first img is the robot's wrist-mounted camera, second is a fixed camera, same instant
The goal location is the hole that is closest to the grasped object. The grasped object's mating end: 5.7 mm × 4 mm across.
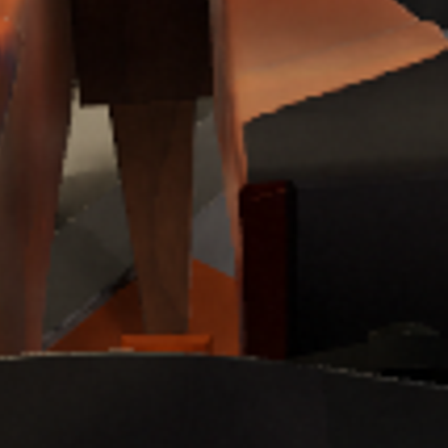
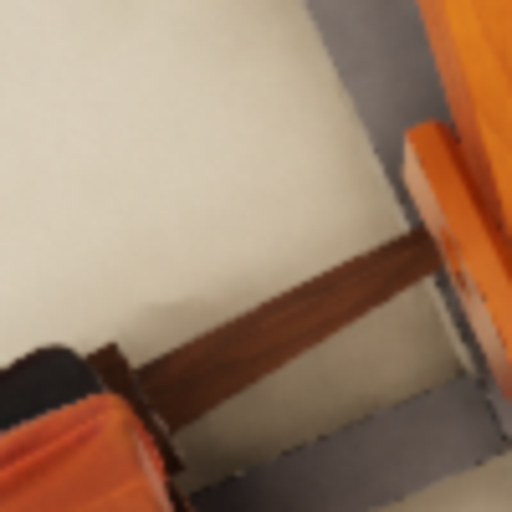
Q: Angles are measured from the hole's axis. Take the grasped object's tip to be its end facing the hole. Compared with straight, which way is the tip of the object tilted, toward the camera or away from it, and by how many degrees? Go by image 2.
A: Away from the camera, 5°

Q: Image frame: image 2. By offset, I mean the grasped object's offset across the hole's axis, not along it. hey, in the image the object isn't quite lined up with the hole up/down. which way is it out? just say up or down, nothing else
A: up

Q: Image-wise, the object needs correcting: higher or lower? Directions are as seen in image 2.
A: Lower

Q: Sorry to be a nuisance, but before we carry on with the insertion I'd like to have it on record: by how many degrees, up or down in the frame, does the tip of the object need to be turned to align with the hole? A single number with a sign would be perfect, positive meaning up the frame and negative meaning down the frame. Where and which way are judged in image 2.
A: -5°

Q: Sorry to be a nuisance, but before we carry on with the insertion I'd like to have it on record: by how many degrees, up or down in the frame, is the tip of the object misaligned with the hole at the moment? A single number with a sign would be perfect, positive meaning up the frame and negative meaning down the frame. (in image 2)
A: +5°

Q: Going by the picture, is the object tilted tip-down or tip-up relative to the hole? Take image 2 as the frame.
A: tip-up

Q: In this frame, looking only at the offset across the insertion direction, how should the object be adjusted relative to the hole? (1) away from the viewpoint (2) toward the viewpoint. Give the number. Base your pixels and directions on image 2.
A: 2

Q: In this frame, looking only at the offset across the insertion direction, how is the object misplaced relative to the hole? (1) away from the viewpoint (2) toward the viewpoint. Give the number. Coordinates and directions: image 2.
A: 1

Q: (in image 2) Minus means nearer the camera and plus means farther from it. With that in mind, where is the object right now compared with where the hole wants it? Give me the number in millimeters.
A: +3.1 mm
